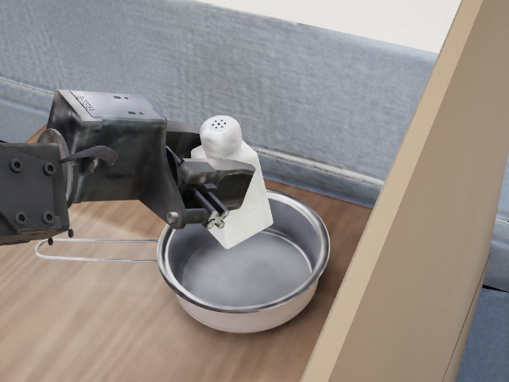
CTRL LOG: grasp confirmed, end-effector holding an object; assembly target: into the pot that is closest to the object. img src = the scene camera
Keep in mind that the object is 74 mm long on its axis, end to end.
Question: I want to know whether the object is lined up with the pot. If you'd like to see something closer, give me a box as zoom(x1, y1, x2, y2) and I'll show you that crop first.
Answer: zoom(100, 72, 410, 382)
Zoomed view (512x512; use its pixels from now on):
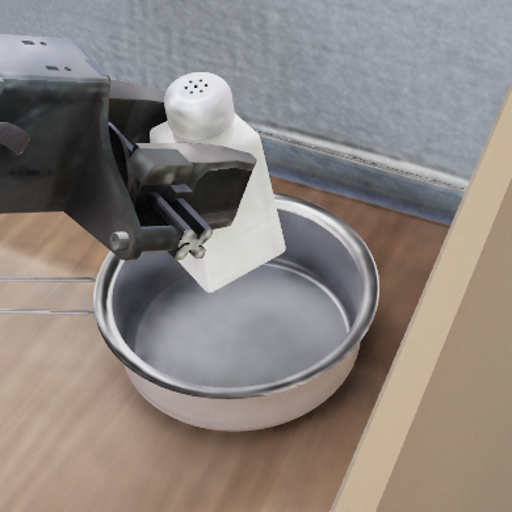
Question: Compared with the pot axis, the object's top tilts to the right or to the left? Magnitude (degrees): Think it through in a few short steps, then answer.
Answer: Bottom at (223, 247)
50 mm back along its center line: (205, 143)
If it were straight, that would be at (212, 141)
The difference has a component of 7.3 px to the left
At about 3.0 px/mm, that's 7.3 / 3.0 = 2.4 mm
Its top leans asin(2.4 / 50) = 3° that way, so its bottom points to the right
=> Left, 3°
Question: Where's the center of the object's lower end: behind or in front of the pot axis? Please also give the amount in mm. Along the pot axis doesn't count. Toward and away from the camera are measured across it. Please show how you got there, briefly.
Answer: Bottom at (223, 247), pot at (235, 284)
Gap along the axis ≈ 3.7 mm
Pushed straight in, it lands at (224, 254)
Its miss has a component of 30.8 px away from the viewer
Scale that way ≈ 1.98 px/mm
Offset = 30.8 / 1.98 = 15.6 mm
=> Behind, 15.6 mm
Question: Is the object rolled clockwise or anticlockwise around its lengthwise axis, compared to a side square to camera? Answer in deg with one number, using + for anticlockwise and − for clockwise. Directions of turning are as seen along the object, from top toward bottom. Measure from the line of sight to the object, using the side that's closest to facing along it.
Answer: +26
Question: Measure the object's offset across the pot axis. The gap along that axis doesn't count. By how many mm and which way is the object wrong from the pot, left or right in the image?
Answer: 3.2 mm left
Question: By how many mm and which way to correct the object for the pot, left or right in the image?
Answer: 3.2 mm right
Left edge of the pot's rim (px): (103, 297)
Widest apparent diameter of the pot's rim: 264 px
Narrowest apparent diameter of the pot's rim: 191 px
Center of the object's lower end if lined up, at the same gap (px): (235, 277)
